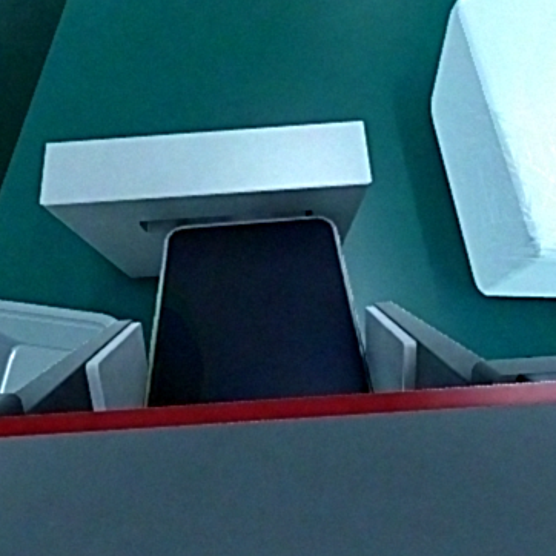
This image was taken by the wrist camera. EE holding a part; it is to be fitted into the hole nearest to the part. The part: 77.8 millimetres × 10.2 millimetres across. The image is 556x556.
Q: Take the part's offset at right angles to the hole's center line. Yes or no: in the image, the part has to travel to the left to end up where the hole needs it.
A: Yes
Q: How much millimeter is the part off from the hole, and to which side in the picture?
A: 10.7 mm to the right
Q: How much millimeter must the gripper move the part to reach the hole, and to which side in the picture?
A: 10.7 mm to the left
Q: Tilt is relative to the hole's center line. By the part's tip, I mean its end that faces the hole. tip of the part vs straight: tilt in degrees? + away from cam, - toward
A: +20°
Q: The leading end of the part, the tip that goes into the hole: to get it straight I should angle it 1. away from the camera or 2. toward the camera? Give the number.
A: 2
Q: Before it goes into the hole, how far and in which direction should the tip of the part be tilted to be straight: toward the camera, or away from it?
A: 20° toward the camera
